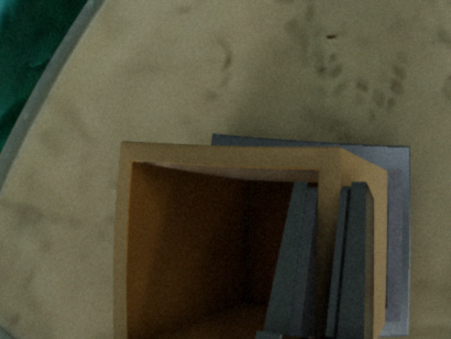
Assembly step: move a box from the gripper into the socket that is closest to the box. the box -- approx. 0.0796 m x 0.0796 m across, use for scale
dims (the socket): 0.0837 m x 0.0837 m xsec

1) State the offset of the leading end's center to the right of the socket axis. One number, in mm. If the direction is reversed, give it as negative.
-11
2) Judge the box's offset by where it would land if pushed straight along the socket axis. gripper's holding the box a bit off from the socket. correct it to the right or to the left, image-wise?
to the right
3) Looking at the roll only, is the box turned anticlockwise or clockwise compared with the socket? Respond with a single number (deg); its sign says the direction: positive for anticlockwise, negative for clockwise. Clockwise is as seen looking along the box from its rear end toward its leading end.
0
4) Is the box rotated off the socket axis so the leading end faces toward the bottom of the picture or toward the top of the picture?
up
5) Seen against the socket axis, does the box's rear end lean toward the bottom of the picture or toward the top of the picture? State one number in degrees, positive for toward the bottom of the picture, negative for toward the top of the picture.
5
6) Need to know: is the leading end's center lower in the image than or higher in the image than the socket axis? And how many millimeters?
1 mm lower
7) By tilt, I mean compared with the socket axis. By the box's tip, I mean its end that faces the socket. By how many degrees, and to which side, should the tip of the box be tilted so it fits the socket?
20° to the left
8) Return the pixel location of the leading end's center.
(308, 246)
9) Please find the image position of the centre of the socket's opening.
(322, 244)
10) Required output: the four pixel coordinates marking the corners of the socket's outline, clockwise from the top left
(260, 175), (389, 182), (386, 308), (252, 304)
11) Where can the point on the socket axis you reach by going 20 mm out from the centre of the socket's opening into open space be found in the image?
(325, 244)
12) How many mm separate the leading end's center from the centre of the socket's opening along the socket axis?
Can't tell exactly when looking along the axis: about 43 to 73 mm. A side view would settle it.
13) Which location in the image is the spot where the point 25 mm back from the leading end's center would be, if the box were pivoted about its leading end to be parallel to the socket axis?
(311, 246)
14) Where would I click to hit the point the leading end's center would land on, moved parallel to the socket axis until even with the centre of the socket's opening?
(305, 245)
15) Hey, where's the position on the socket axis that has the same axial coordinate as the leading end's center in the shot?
(330, 244)
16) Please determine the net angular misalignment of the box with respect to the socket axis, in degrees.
20
